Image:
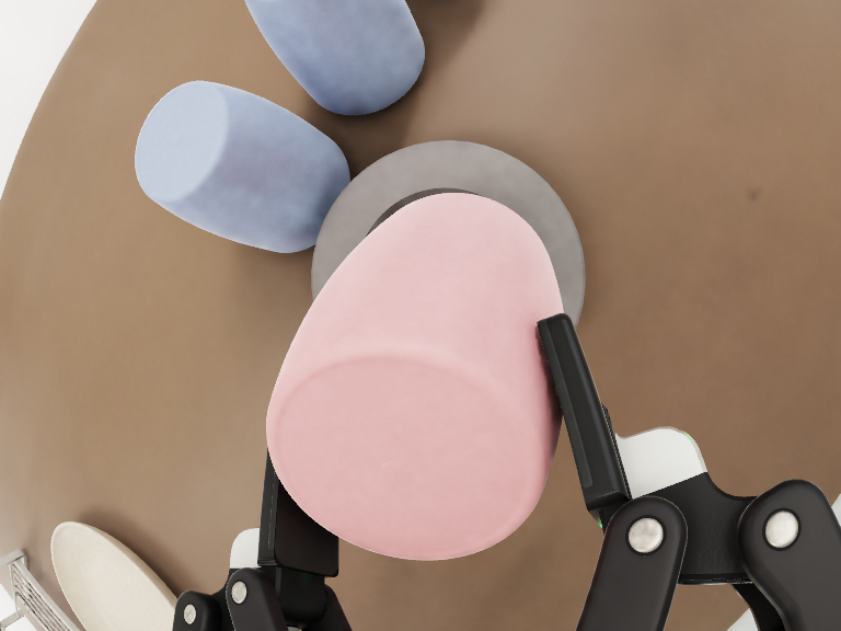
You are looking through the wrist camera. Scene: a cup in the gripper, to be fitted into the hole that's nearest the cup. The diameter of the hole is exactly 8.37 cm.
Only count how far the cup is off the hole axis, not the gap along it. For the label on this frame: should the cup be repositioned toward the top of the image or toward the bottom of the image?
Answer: Top
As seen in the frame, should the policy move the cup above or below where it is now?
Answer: Above
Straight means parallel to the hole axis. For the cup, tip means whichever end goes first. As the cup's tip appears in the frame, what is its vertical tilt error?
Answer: Tip tilted up
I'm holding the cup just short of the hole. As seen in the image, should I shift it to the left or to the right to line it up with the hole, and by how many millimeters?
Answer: To the left, 9 mm
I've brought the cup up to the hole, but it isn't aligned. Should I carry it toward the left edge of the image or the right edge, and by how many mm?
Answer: The left edge, 9 mm
